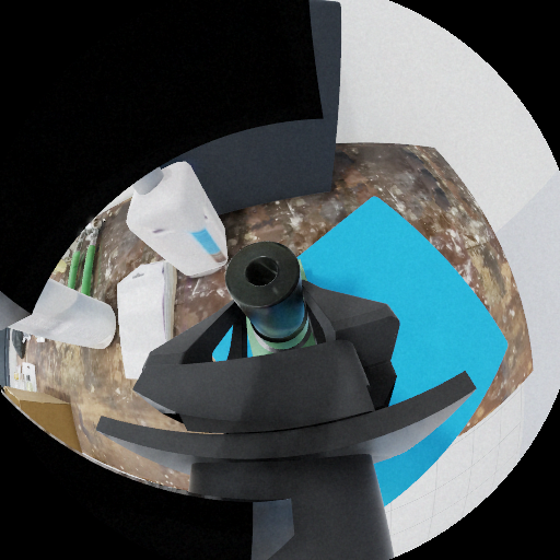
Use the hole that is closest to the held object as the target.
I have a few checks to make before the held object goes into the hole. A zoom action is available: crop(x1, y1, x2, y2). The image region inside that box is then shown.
crop(220, 260, 340, 380)
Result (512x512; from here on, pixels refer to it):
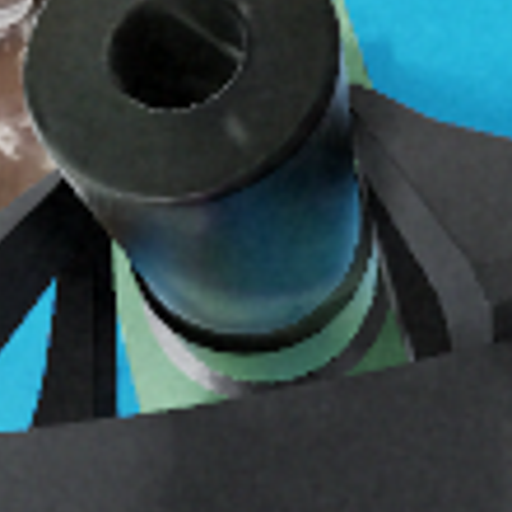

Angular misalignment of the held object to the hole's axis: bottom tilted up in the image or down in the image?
down

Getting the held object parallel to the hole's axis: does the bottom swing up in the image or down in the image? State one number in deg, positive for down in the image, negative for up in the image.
-10.2

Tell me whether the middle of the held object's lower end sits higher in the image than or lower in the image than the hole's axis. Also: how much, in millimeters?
2 mm lower

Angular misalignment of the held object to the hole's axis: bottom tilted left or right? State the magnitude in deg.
2.4° right

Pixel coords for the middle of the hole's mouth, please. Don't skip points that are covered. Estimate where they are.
x=264, y=270

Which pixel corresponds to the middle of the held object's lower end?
x=264, y=270

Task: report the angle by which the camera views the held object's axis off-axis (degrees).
19.9

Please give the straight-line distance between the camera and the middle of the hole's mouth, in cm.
18.5 cm

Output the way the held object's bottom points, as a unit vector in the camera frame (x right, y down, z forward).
[0.13, 0.51, 0.85]

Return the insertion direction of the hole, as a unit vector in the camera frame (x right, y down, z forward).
[0.09, 0.35, 0.93]

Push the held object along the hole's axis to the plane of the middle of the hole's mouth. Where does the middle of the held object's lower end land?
x=269, y=279
